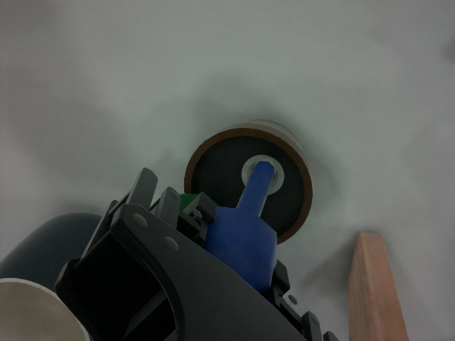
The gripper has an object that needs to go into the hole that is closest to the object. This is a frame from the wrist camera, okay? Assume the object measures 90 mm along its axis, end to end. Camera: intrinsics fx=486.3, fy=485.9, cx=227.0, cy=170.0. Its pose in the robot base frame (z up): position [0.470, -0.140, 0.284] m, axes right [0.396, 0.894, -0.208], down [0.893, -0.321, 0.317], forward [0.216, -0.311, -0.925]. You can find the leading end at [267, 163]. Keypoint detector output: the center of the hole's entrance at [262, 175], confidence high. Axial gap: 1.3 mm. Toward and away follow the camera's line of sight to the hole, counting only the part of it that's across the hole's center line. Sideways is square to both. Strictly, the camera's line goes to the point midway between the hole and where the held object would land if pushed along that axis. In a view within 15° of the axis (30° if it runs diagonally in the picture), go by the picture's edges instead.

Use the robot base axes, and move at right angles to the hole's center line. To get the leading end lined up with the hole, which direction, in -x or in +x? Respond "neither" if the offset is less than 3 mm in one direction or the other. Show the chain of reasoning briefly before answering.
Move right ≈ 0.4 mm, along [0.70, 0.71, 0.00]
Move away from the camera ≈ 7.3 mm, along [0.71, -0.70, 0.00]
x: 0.4 × 0.7 + 7.3 × 0.71 = 5.5 mm
=> +x
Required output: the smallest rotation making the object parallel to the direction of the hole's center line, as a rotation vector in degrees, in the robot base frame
[-7, -8, 0]
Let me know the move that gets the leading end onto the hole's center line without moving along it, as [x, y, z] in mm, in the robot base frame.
[5.5, -4.9, 0.0]
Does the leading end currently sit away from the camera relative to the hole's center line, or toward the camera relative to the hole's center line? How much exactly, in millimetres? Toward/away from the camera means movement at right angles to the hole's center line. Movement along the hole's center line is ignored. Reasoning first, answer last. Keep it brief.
Leading end at [267, 163], hole at [262, 175]
Gap along the axis ≈ 1.3 mm
Pushed straight in, it lands at [267, 162]
Its miss has a component of 13.5 px toward the camera
Scale that way ≈ 1.84 px/mm
Offset = 13.5 / 1.84 = 7.3 mm
=> toward, 7.3 mm
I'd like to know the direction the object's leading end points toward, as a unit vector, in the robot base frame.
[-0.15, 0.12, -0.98]
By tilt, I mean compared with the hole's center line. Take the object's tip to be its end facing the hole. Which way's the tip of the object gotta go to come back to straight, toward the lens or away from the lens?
Away
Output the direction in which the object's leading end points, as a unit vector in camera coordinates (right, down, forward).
[0.25, -0.48, 0.84]
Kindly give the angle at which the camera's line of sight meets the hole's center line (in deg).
21 degrees
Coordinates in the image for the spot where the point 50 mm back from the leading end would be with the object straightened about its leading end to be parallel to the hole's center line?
[250, 200]
